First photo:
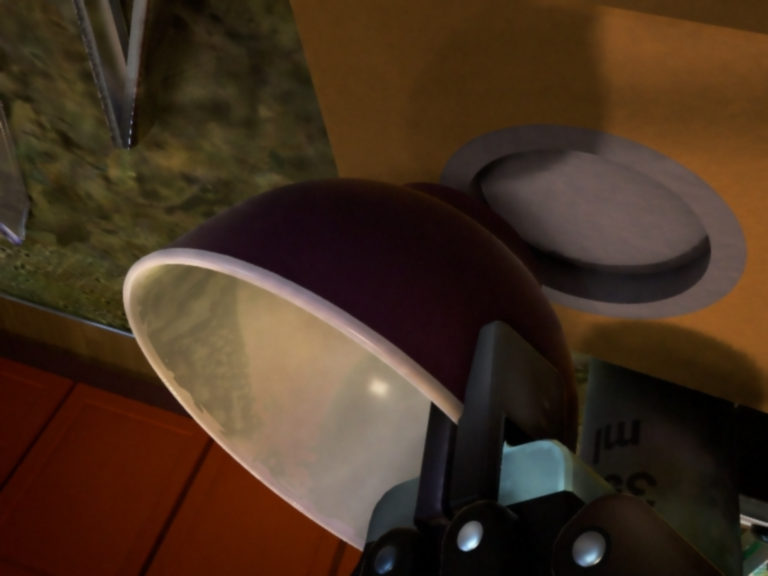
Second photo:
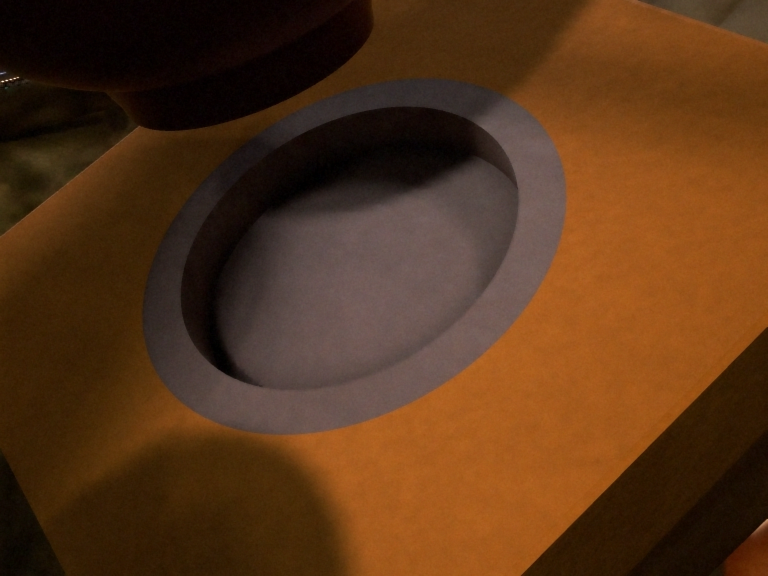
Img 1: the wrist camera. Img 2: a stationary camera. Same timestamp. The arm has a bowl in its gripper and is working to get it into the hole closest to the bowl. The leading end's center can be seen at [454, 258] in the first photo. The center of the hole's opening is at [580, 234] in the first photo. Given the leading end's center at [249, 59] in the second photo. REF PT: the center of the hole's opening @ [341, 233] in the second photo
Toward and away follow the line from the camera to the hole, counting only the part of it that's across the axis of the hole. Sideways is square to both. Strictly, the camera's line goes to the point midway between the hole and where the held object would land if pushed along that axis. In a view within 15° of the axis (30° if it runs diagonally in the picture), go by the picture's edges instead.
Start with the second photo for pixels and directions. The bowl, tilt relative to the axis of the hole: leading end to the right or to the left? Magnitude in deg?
left, 7 degrees
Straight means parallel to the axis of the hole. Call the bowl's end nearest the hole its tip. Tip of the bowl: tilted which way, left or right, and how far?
7° to the left
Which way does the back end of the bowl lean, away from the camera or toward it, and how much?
Away from the camera, 10 degrees.
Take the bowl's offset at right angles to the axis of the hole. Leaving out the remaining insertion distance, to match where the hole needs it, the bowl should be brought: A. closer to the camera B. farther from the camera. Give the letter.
A
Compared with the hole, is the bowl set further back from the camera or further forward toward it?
Further back
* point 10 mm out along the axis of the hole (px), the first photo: [570, 262]
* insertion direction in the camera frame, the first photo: [0.40, -0.82, 0.42]
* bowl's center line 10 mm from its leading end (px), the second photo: [228, 11]
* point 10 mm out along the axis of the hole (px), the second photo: [320, 199]
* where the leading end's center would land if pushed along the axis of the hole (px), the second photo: [302, 148]
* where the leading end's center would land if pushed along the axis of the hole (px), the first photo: [486, 189]
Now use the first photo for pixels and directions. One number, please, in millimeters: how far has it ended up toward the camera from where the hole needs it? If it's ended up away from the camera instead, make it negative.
+4.3 mm
